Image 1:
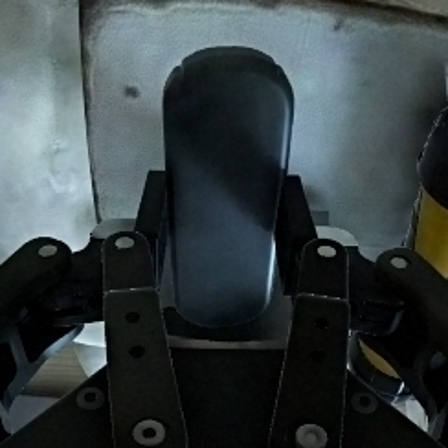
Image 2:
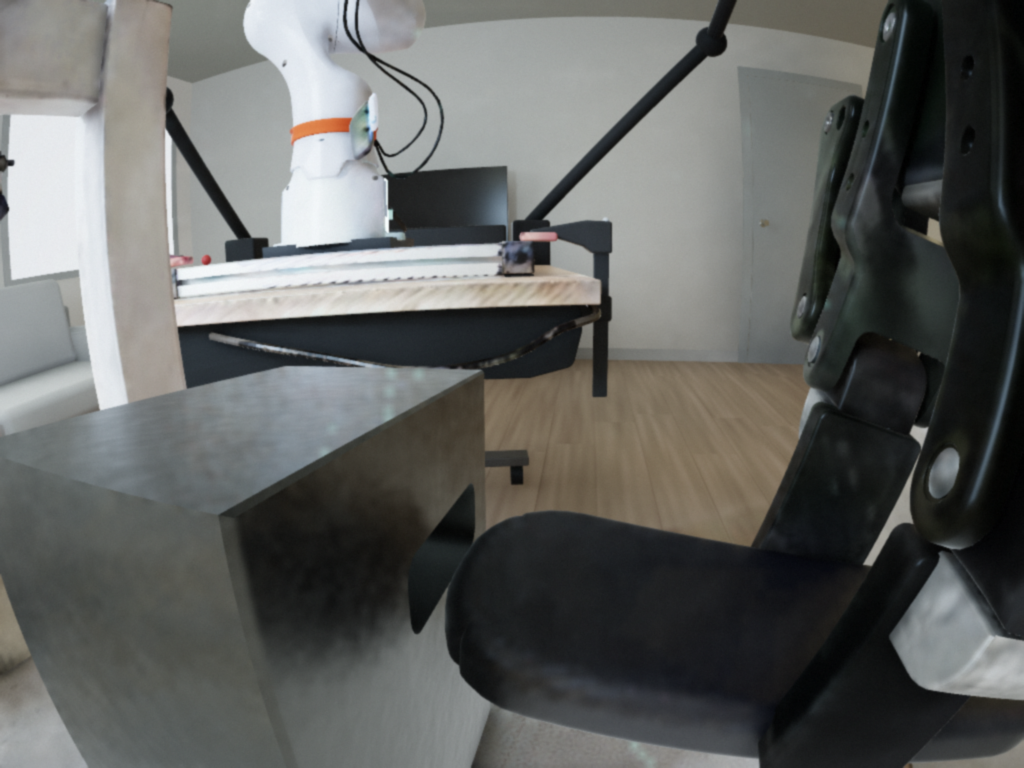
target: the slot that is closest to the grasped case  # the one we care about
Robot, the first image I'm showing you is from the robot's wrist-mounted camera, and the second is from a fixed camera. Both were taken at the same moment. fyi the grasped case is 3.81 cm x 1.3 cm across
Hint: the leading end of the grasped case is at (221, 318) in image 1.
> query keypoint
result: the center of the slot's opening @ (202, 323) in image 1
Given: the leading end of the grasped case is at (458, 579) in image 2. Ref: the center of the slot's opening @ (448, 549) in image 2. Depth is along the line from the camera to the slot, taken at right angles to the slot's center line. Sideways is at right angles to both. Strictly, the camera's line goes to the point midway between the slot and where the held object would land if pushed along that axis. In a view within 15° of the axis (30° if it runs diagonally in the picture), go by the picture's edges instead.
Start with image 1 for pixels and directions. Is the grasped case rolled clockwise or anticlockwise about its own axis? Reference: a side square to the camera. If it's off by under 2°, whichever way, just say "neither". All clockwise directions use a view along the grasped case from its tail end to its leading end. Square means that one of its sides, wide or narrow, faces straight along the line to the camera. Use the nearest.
anticlockwise

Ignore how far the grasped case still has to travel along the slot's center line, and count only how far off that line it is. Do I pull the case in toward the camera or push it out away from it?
Push it out away from the camera, 1 mm.

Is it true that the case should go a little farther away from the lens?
Yes

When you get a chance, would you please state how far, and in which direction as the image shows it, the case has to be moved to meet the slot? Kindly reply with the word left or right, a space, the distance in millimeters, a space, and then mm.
left 8 mm

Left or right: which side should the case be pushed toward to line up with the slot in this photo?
left

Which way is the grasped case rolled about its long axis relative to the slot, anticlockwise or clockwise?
anticlockwise

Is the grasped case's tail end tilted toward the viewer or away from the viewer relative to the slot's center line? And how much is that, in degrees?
away, 7.3°

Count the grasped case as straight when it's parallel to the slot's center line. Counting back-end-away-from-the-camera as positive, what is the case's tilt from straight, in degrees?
7.3 degrees

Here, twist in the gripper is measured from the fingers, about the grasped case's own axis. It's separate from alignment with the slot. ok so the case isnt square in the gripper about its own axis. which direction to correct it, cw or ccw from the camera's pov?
cw

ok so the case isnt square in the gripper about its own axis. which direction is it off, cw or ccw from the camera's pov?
ccw

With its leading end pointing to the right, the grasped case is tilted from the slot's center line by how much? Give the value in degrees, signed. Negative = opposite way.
-6.6
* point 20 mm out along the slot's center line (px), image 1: (197, 298)
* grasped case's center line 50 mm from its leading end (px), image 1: (225, 226)
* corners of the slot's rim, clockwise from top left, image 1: (160, 305), (250, 312), (247, 341), (154, 333)
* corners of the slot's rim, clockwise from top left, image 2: (474, 477), (475, 538), (413, 644), (405, 565)
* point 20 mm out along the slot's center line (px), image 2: (562, 559)
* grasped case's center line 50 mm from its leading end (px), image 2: (762, 645)
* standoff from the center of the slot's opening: 4 mm
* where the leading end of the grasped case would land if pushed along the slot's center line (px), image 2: (433, 576)
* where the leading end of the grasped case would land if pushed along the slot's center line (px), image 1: (222, 322)
